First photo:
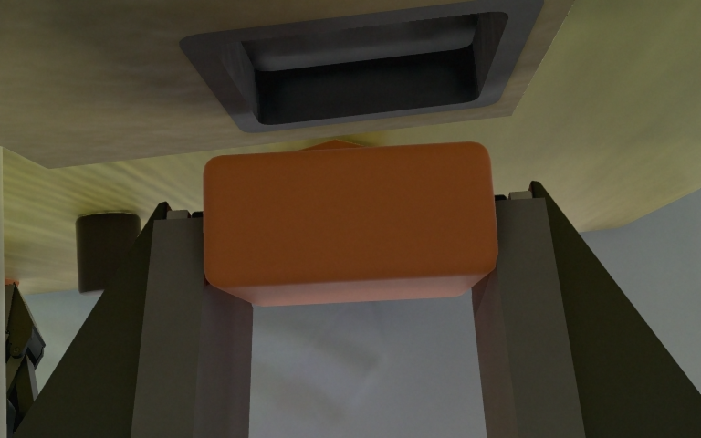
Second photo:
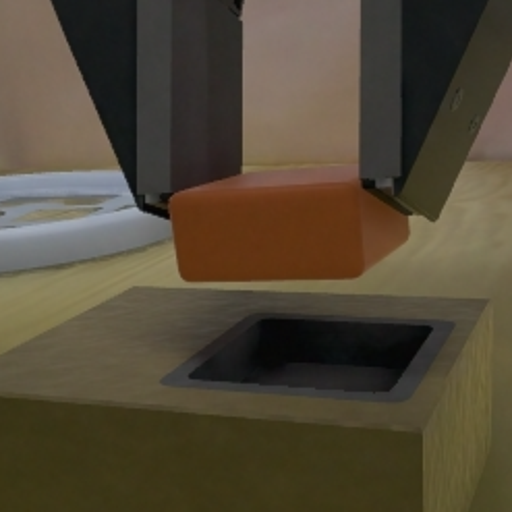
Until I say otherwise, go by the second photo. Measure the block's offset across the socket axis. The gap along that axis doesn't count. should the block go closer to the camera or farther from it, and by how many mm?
closer to the camera, 4.6 mm
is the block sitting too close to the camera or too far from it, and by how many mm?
too far from the camera, 4.6 mm
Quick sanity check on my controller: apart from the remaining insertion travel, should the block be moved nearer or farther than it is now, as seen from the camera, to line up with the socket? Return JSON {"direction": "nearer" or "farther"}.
{"direction": "nearer"}
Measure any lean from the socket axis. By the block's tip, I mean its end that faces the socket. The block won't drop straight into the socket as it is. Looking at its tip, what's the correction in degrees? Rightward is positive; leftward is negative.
-2°
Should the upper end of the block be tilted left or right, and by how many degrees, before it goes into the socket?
Right, 2 degrees
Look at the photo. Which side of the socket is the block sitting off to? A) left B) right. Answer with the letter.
A
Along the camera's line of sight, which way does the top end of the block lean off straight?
Away from the camera
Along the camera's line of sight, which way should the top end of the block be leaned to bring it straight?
Toward the camera
